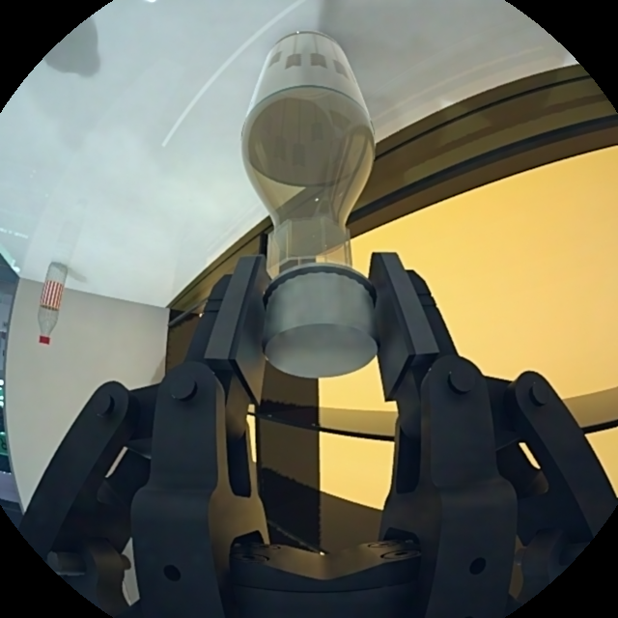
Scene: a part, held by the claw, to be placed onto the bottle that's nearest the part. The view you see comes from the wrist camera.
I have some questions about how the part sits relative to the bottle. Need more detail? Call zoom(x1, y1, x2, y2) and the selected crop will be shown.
zoom(220, 190, 410, 380)
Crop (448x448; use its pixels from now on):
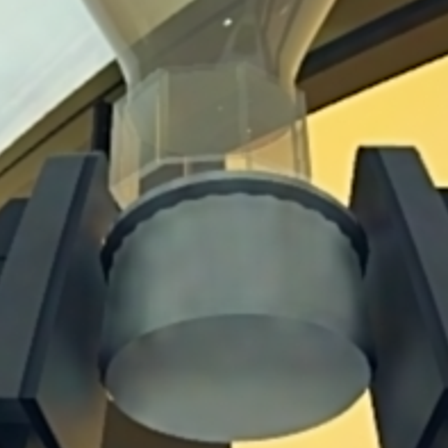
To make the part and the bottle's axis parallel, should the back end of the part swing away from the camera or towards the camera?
Away
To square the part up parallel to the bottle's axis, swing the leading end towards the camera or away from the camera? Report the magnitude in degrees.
24° towards
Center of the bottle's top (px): (213, 199)
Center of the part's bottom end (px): (235, 273)
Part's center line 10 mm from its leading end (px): (236, 342)
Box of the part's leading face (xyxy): [99, 170, 369, 345]
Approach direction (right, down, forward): [-0.01, -0.97, 0.26]
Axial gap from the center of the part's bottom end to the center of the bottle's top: 0.99 cm
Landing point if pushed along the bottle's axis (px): (232, 198)
